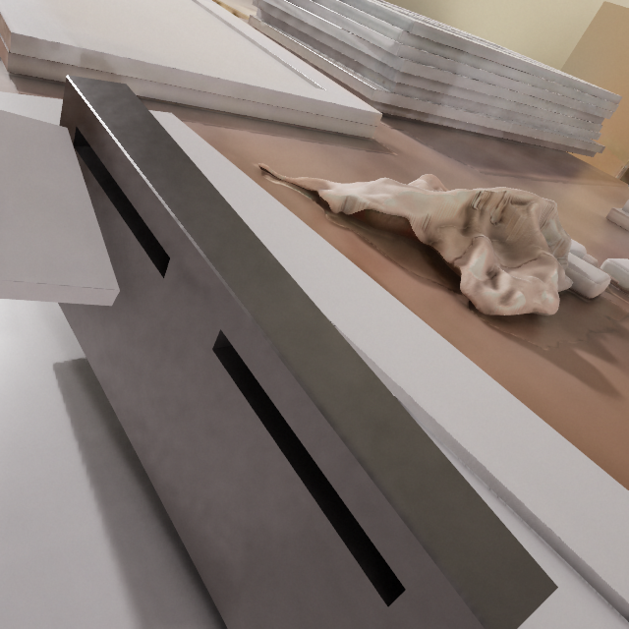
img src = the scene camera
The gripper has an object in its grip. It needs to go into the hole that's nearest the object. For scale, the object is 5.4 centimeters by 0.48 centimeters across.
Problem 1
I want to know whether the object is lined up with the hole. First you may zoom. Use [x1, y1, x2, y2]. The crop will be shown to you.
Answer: [0, 100, 300, 400]
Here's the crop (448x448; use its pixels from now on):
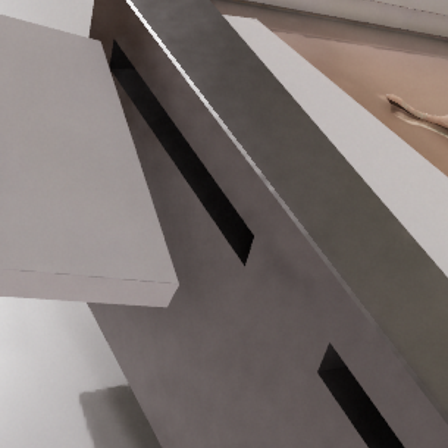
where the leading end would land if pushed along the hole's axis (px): [179, 161]
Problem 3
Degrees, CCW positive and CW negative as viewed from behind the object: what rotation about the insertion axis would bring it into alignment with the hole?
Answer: 8°
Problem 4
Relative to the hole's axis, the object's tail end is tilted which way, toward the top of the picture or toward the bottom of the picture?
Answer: up
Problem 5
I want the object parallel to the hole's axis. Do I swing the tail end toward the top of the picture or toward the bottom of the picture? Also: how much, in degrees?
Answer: 10° down
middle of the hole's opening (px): [173, 142]
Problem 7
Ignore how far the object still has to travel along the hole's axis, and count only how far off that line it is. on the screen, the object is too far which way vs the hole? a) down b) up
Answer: a
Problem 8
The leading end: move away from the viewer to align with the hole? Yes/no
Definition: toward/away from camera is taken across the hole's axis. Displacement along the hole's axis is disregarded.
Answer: yes
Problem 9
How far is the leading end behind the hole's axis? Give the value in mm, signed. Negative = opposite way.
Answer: -1.7
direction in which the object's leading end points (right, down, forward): [0.73, 0.05, 0.68]
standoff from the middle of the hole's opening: 7.6 mm
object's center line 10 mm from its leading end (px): [60, 148]
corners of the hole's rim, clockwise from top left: [114, 38], [254, 236], [245, 266], [109, 67]
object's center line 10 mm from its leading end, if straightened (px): [60, 161]
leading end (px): [130, 161]
